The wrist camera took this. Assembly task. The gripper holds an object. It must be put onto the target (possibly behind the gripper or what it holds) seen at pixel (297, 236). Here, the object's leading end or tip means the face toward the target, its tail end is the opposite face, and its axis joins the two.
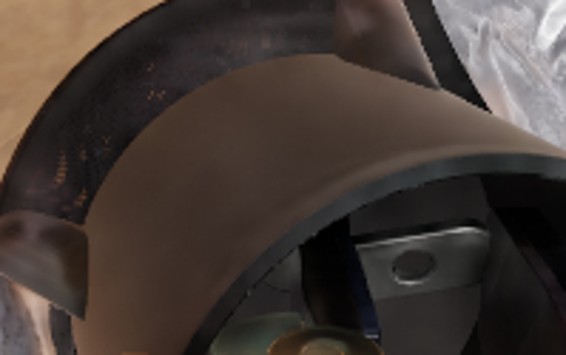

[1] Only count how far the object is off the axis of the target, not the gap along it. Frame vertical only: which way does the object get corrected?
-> Toward the bottom
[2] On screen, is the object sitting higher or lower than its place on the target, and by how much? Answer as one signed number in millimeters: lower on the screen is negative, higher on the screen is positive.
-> +7.8 mm
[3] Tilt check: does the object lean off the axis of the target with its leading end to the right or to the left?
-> Right
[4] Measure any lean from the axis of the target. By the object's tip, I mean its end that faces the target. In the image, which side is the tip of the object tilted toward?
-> Right
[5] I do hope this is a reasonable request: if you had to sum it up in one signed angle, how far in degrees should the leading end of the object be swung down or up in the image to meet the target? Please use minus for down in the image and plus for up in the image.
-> -14°
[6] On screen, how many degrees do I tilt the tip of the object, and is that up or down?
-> 14°, down
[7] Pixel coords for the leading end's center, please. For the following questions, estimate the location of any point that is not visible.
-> (409, 255)
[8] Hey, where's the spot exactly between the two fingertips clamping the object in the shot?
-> (409, 273)
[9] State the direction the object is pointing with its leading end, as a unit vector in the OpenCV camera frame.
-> [0.00, -0.47, 0.88]
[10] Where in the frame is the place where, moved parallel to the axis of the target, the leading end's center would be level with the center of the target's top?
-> (328, 189)
